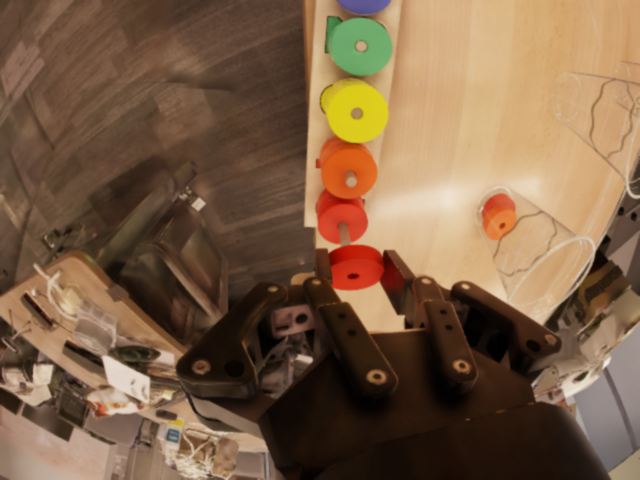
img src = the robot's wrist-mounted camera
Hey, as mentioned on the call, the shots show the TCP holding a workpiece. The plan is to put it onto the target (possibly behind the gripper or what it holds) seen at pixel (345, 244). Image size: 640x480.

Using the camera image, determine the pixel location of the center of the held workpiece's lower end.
[352, 262]

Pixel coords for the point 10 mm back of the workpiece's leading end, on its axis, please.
[354, 276]

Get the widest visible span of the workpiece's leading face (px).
61

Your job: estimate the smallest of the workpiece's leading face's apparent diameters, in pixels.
32

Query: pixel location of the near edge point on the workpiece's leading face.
[349, 244]

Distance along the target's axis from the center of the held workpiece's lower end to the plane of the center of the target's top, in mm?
20.6 mm

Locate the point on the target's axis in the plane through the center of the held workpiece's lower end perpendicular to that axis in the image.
[349, 266]

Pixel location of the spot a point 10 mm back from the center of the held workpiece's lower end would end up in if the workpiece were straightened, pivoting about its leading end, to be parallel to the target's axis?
[354, 273]

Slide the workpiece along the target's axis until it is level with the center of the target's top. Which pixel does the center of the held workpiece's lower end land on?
[348, 240]

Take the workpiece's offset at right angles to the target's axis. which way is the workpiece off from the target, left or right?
right

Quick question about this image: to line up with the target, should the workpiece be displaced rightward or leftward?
It should be displaced leftward.

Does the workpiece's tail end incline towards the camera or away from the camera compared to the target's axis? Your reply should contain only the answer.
away

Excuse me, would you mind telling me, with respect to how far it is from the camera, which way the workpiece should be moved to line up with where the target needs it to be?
Farther from the camera

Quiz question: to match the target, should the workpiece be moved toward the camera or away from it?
Away from it
